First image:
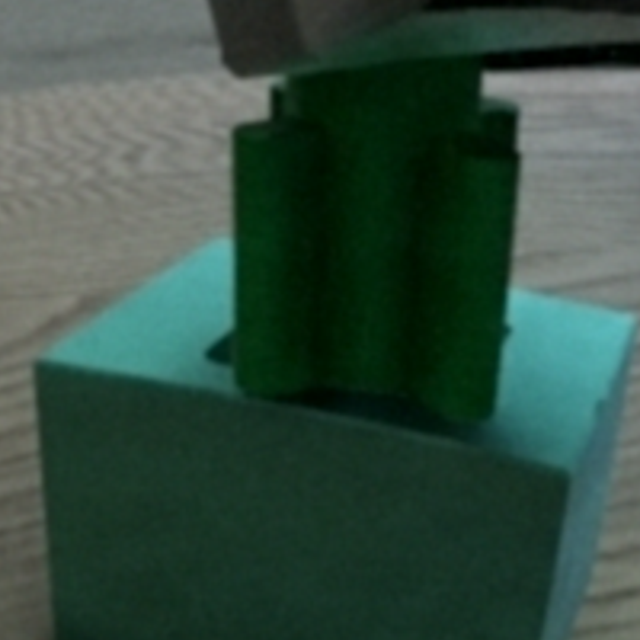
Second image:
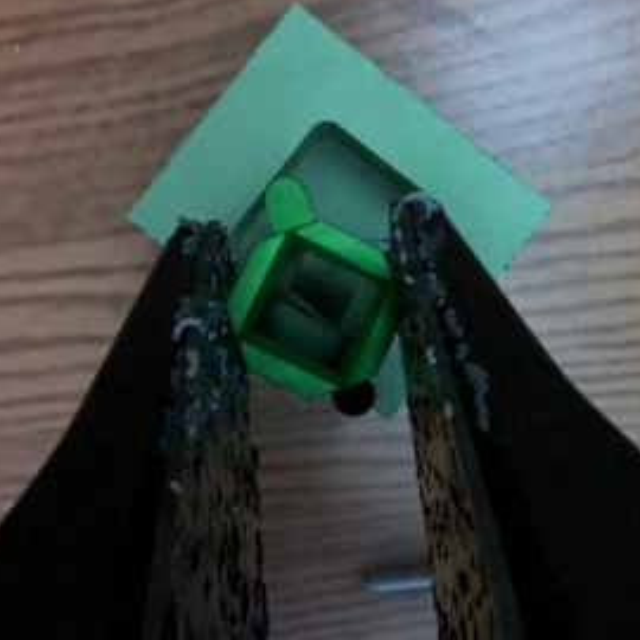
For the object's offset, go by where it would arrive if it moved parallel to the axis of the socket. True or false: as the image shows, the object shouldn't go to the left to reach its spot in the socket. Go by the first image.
False

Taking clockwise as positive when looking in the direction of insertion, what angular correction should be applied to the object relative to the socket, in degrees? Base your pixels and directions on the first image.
11.8°

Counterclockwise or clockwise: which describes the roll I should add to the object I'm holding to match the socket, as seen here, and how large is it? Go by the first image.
Clockwise, 11.8°.

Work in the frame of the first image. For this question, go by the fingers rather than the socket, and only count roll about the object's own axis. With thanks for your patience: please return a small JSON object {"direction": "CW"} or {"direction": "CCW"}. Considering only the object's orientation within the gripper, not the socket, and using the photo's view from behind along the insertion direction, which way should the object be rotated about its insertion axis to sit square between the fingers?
{"direction": "CCW"}

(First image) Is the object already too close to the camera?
Yes

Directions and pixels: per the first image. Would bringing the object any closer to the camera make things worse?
Yes

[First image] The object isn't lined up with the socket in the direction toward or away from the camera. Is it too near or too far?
Too near
